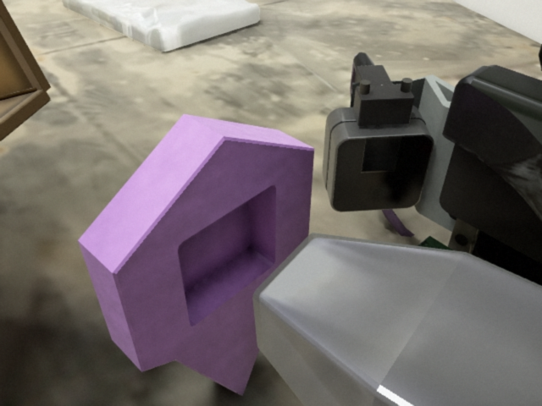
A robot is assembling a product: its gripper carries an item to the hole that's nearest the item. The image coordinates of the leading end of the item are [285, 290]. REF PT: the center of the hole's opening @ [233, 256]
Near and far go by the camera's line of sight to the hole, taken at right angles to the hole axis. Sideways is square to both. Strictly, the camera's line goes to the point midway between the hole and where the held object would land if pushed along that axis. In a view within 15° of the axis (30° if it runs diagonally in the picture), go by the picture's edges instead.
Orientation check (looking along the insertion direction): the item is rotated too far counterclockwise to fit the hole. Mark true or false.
True

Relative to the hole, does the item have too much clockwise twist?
No.

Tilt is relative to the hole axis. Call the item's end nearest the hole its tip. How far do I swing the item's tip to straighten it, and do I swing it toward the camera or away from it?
3°, away from the camera

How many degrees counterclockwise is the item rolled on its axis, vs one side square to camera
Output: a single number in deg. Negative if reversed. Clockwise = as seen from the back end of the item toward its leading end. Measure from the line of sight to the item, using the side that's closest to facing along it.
-32

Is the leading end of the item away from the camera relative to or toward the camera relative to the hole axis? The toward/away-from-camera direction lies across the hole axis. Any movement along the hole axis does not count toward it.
away

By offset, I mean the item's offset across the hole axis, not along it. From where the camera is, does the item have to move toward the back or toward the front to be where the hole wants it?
front

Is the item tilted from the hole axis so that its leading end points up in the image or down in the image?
down

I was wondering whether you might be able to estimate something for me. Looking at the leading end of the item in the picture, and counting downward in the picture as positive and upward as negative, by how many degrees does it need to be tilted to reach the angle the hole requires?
-6°

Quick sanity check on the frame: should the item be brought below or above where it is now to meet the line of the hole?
Below

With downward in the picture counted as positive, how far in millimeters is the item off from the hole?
-1.2 mm
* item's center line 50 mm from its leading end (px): [436, 378]
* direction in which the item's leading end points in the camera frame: [-0.79, -0.39, 0.47]
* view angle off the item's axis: 68°
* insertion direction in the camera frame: [-0.72, -0.45, 0.53]
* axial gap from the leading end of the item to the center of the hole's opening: 22.2 mm
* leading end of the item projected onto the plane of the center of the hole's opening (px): [237, 254]
